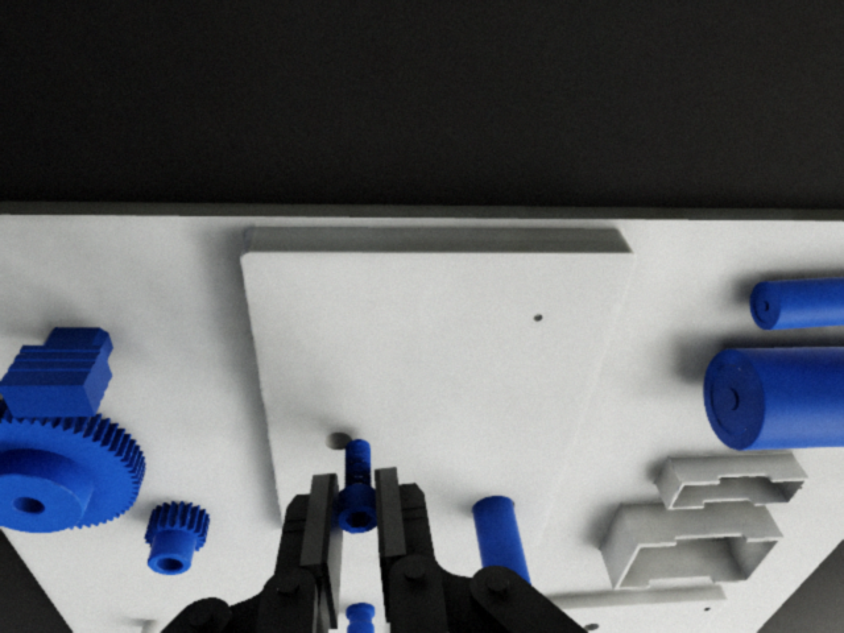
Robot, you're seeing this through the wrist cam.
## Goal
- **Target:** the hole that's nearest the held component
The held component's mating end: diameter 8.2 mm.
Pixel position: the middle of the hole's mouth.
(338, 441)
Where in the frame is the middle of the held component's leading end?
(357, 447)
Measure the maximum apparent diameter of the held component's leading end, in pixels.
26 px
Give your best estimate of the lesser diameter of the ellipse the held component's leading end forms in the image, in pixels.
18 px
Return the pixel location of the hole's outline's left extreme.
(324, 441)
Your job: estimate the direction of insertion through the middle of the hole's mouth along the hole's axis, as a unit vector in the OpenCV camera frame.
[-0.09, -0.64, 0.77]
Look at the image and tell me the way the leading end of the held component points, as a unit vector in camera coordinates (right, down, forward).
[-0.10, -0.56, 0.82]
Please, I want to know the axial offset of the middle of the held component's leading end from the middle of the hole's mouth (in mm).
4.3 mm
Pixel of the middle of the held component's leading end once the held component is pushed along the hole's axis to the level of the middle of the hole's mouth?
(357, 437)
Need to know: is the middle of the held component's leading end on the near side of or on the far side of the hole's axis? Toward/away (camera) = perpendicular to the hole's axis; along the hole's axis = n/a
near side
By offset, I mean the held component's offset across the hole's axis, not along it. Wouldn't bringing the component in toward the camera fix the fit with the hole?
No
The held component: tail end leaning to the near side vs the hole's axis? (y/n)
yes
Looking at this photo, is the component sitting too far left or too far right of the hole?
It's sitting too far right.
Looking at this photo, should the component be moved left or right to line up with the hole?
It should be moved left.
